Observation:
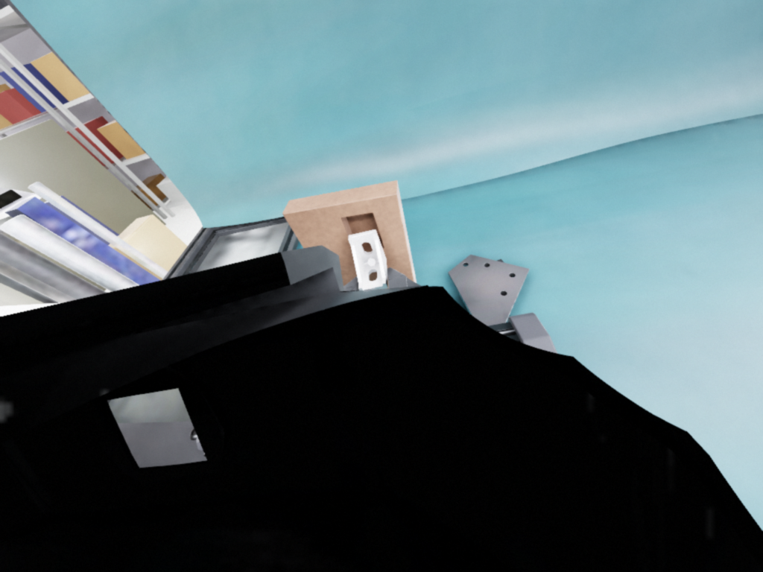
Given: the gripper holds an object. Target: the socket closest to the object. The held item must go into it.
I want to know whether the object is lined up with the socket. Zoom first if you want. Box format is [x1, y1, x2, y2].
[280, 190, 410, 320]
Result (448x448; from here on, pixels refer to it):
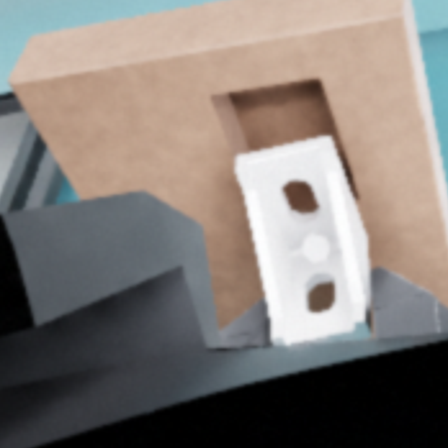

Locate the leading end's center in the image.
(303, 199)

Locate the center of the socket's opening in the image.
(287, 150)

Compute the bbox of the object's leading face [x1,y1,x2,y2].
[232, 133, 367, 258]

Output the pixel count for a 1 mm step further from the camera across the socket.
3.9

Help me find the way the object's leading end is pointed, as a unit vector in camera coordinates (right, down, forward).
[-0.04, -0.74, 0.67]

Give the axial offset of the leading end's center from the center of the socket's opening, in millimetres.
6.6 mm

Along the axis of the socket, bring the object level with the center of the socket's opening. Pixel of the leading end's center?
(306, 178)

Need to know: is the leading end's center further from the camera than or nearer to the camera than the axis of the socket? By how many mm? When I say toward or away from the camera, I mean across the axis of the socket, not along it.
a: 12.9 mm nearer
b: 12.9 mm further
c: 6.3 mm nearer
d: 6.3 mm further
d

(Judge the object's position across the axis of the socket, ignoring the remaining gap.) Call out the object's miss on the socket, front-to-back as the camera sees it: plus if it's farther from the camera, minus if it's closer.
+6.3 mm

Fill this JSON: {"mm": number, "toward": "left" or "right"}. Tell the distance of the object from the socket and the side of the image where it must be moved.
{"mm": 4.7, "toward": "left"}

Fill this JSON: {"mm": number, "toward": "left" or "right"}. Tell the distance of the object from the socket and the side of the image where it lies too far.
{"mm": 4.7, "toward": "right"}

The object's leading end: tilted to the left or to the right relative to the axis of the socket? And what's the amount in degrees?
Left, 5°

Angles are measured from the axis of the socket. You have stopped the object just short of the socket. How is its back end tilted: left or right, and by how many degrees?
Right, 5°

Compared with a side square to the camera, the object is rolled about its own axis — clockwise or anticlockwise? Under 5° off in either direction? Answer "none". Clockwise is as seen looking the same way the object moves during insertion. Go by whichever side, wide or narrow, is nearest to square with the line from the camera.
Anticlockwise

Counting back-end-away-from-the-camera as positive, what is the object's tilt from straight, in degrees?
-4 degrees
